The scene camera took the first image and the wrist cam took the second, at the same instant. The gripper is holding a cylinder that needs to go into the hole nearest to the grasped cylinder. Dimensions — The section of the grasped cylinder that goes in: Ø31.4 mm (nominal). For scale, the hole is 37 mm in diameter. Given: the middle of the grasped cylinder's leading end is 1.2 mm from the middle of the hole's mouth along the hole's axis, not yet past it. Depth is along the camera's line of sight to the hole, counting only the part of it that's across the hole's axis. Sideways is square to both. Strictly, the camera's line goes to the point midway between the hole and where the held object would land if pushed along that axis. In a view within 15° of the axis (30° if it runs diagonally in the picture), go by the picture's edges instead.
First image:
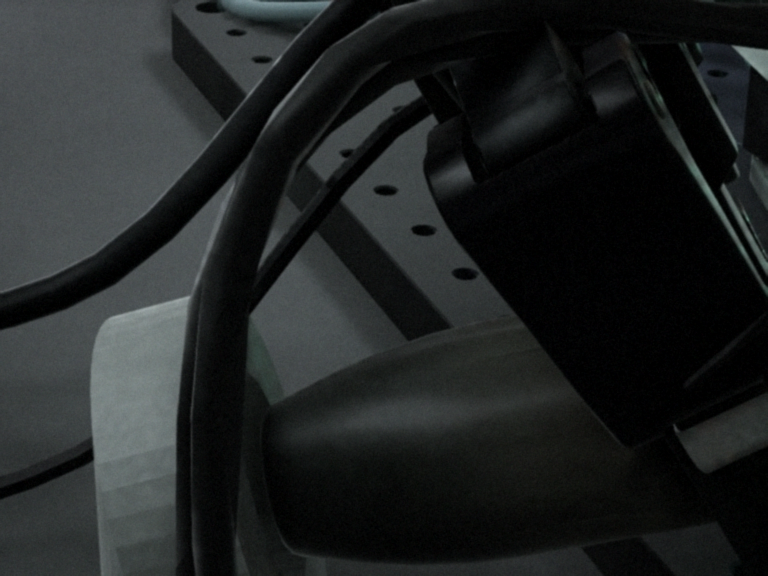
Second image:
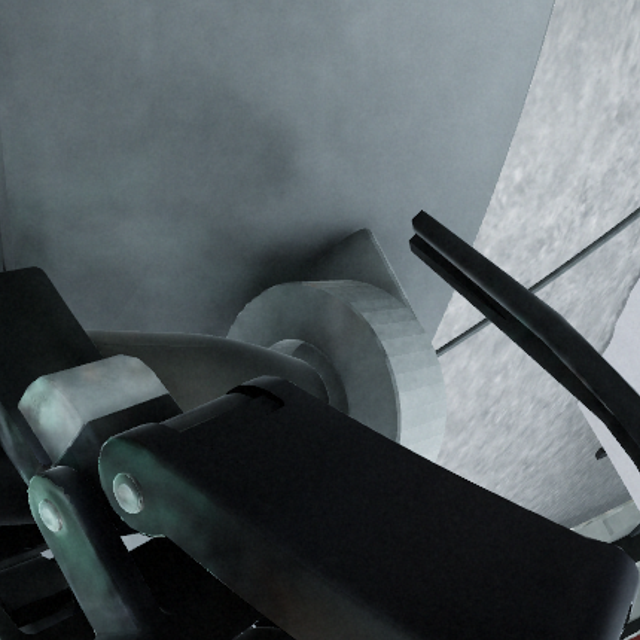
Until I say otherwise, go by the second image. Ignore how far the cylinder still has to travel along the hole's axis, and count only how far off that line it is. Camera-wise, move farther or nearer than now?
Farther

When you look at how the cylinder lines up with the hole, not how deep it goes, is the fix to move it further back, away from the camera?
Yes

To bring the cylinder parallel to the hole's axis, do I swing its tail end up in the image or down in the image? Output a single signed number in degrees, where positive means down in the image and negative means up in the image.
3.5

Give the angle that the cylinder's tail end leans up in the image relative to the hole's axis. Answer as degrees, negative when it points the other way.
3.5
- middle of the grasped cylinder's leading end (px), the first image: (277, 481)
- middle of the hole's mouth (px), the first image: (272, 479)
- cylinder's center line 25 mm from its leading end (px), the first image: (423, 453)
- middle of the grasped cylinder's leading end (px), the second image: (297, 407)
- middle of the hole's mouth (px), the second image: (294, 409)
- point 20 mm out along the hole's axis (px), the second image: (233, 421)
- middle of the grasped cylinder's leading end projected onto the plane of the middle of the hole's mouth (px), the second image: (301, 407)
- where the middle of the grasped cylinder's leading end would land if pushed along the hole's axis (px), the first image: (270, 483)
